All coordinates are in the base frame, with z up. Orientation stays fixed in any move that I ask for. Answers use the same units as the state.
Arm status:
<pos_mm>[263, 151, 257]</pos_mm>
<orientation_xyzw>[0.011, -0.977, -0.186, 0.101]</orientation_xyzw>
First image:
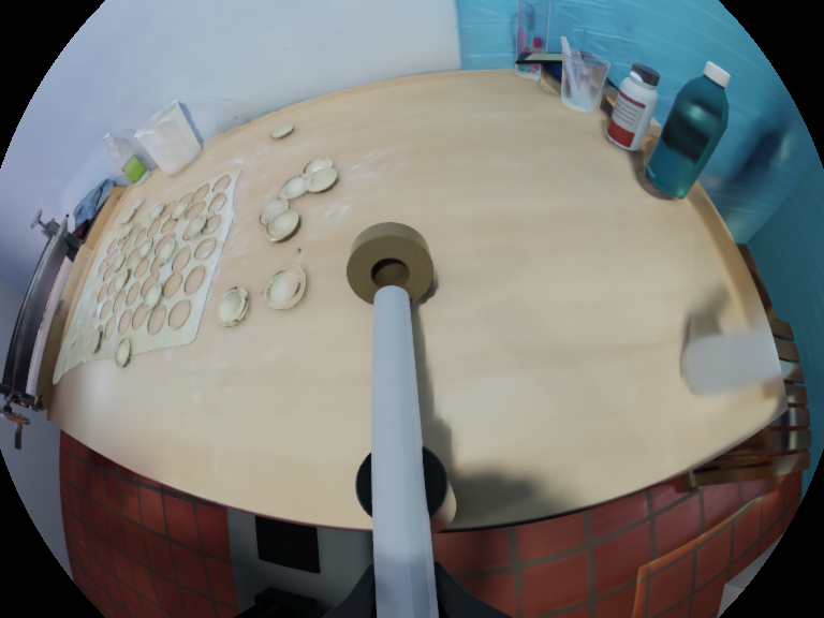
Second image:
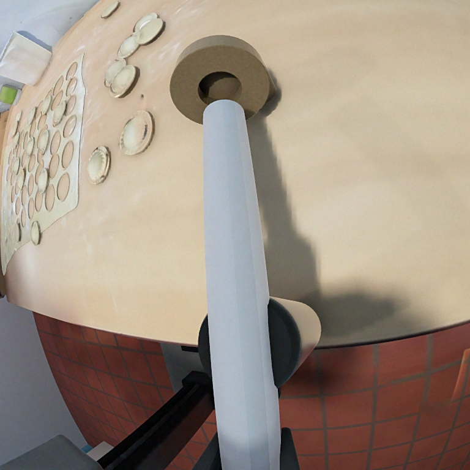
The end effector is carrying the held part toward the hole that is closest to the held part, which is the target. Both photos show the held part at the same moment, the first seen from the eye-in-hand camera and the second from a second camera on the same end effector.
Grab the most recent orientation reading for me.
[0.011, -0.977, -0.186, 0.101]
